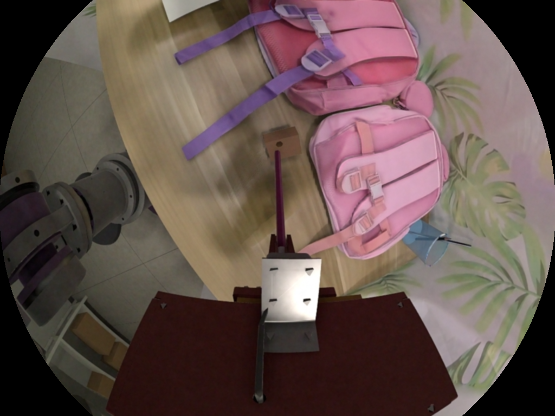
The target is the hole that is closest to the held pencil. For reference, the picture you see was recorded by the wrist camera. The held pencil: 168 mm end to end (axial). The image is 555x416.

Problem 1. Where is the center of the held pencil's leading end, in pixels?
(277, 152)

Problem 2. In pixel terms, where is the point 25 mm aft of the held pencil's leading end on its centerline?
(277, 162)

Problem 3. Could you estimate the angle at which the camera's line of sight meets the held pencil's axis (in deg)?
34

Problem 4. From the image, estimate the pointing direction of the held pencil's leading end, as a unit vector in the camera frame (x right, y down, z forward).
[-0.03, -0.77, 0.63]

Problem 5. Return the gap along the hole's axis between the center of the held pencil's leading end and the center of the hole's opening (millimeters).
11.5

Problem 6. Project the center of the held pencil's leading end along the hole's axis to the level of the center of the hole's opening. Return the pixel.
(275, 147)

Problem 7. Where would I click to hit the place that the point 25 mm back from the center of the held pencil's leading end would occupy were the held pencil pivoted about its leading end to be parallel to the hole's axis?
(280, 163)

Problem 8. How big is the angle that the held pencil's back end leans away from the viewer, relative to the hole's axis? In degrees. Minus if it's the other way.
-6

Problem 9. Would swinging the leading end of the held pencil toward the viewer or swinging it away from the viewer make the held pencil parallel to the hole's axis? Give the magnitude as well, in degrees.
6° toward

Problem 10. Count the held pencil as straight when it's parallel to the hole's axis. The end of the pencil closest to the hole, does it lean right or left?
It leans right.

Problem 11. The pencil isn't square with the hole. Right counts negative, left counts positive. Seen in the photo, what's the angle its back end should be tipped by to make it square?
-7°

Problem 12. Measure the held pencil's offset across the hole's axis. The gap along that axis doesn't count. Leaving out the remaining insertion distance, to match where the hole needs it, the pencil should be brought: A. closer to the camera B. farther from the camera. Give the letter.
A

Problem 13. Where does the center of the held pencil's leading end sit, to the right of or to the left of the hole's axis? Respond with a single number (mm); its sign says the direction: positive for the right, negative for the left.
-6.0

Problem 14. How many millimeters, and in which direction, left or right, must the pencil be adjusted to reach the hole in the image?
6.0 mm, right
